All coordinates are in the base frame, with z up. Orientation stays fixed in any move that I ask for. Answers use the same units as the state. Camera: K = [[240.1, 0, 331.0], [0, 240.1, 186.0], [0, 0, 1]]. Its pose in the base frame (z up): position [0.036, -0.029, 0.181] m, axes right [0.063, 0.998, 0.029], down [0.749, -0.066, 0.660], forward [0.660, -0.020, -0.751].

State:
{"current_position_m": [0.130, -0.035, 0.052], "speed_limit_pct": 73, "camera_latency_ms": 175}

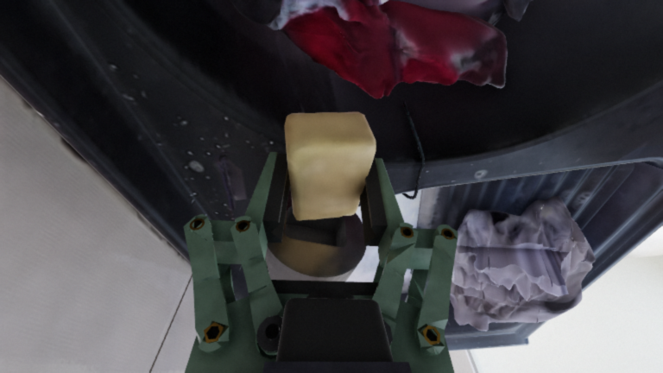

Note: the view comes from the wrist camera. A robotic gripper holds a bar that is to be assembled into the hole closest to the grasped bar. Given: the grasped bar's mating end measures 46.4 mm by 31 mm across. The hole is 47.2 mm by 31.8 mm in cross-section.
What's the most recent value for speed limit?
73%
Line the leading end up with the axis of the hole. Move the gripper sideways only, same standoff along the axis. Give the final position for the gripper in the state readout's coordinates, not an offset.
[0.130, -0.035, 0.061]
